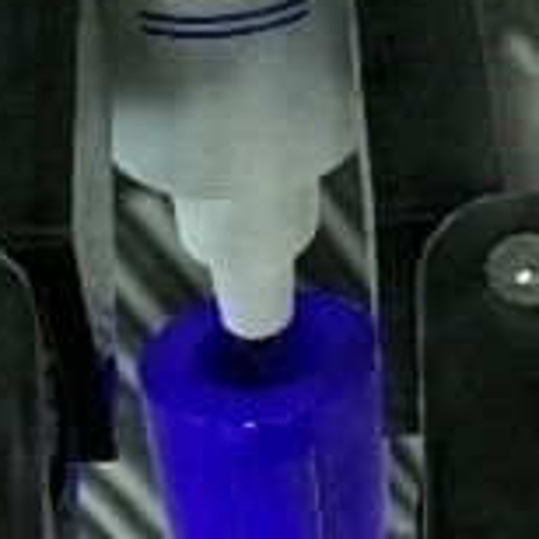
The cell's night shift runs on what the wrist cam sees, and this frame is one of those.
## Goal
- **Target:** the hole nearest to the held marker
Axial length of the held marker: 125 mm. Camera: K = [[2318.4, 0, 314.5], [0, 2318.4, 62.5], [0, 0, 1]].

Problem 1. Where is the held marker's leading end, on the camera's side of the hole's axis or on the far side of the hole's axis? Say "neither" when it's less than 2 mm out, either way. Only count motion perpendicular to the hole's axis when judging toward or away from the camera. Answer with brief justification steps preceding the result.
Leading end at (261, 356), hole at (260, 354)
Gap along the axis ≈ 3.9 mm
Pushed straight in, it lands at (264, 385)
Its miss has a component of 31.0 px towards the camera
Scale that way ≈ 8.42 px/mm
Offset = 31.0 / 8.42 = 3.7 mm
=> Camera's side

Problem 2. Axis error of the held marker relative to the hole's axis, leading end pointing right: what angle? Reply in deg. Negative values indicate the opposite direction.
0

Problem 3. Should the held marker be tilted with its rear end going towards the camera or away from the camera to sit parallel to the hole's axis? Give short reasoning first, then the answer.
If it were straight, the held marker would be seen about 41° from end-on
It's seen about 28° from end-on
Its rear end leans 41 - 28 = 13° towards the camera, so its leading end points away from the camera
=> Away
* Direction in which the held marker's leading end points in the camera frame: [0.03, 0.57, 0.82]
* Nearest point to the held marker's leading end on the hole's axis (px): (256, 326)
